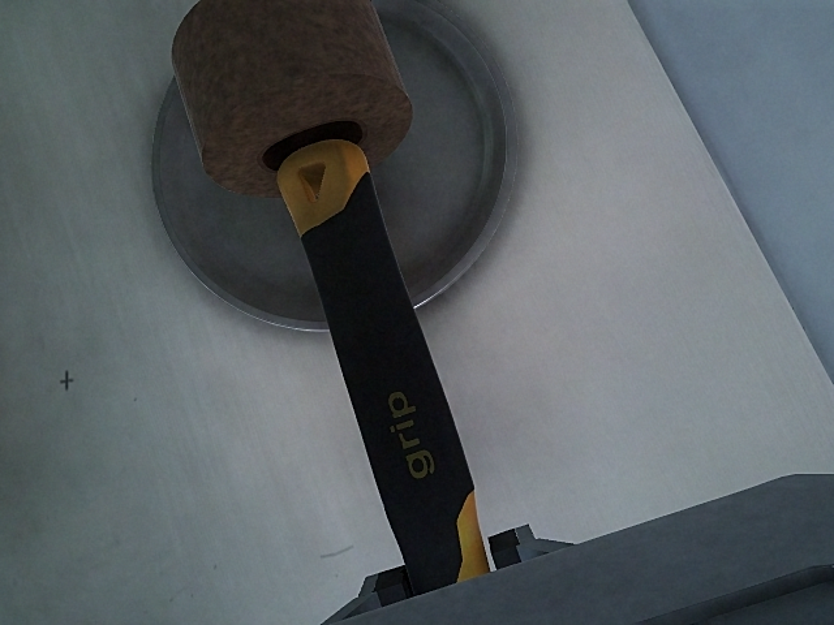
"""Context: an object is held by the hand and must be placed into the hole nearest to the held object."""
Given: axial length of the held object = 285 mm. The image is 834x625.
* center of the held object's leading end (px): (316, 154)
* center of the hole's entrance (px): (313, 147)
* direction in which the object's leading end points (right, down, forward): [-0.31, -0.92, 0.25]
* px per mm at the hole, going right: 2.5
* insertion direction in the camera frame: [-0.33, -0.93, 0.13]
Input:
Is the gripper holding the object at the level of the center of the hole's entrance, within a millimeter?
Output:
yes
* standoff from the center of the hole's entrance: 0.8 mm
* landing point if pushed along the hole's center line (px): (316, 153)
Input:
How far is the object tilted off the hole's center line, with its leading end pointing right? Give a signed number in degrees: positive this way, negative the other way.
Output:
1
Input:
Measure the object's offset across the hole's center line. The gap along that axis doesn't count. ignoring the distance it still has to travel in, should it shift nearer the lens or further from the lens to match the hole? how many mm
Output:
nearer the lens, 5.0 mm
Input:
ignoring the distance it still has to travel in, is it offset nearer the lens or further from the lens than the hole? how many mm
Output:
further from the lens, 5.0 mm
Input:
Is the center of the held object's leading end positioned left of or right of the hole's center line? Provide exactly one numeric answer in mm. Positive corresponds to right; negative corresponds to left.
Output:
0.2
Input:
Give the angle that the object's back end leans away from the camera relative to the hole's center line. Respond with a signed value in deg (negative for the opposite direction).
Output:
-7
